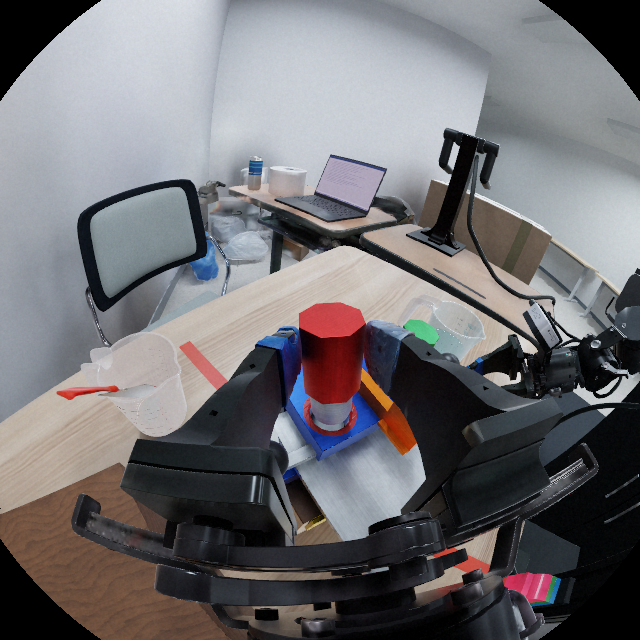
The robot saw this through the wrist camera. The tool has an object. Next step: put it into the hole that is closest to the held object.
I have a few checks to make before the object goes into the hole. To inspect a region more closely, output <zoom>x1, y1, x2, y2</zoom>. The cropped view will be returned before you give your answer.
<zoom>270, 270, 440, 440</zoom>
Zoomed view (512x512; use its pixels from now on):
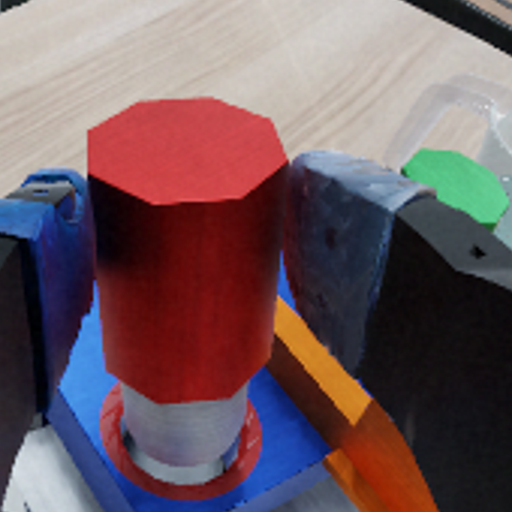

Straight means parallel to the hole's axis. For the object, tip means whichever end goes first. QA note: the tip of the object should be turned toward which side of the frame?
Left

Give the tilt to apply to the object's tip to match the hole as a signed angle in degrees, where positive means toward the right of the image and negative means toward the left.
-12°

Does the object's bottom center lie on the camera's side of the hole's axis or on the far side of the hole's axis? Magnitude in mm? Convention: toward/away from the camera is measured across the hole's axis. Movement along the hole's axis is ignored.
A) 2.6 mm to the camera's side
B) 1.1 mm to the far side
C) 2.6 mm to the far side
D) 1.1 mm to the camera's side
A

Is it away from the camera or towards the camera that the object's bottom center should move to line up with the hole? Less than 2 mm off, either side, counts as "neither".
away

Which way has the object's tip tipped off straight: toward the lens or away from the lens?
Toward the lens, by 3°.

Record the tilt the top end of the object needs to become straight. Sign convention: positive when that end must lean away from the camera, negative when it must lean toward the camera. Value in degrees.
-3°
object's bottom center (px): (184, 425)
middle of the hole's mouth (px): (182, 427)
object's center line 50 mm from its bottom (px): (184, 219)
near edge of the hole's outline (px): (162, 480)
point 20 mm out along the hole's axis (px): (202, 371)
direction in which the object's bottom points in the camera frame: [0.03, 0.85, 0.53]
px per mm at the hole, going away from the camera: 4.1
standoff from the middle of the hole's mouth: 5.0 mm
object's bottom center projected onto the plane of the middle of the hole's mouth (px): (179, 438)
